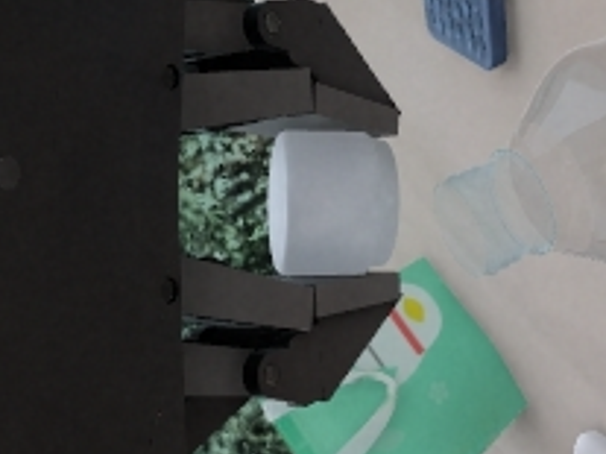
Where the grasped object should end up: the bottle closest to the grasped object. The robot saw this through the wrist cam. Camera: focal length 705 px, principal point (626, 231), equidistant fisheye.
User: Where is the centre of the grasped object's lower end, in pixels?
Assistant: (380, 202)

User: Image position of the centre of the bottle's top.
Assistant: (466, 227)

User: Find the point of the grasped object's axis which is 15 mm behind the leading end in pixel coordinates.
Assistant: (317, 202)

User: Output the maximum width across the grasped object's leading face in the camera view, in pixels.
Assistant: 127 px

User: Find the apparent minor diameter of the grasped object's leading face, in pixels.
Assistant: 36 px

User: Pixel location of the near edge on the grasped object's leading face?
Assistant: (400, 192)

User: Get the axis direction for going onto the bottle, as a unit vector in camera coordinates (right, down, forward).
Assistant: [0.74, -0.39, 0.55]

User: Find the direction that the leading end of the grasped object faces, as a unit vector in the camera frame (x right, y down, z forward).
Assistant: [0.80, -0.01, 0.60]

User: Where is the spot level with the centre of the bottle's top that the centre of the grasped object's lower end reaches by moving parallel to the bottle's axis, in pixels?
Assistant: (447, 174)

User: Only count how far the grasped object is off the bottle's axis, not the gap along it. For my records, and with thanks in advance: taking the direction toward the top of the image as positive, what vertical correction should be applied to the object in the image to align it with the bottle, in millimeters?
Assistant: -13.6 mm

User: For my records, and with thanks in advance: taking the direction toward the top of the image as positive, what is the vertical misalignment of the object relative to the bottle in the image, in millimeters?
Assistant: +13.6 mm

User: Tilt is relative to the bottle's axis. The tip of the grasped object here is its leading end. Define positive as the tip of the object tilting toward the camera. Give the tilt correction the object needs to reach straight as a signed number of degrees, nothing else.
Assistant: 3

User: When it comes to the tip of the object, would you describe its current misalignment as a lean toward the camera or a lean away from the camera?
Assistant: Away

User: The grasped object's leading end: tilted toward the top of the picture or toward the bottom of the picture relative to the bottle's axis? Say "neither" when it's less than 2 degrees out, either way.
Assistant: Down

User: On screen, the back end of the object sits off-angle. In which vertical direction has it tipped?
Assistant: Up
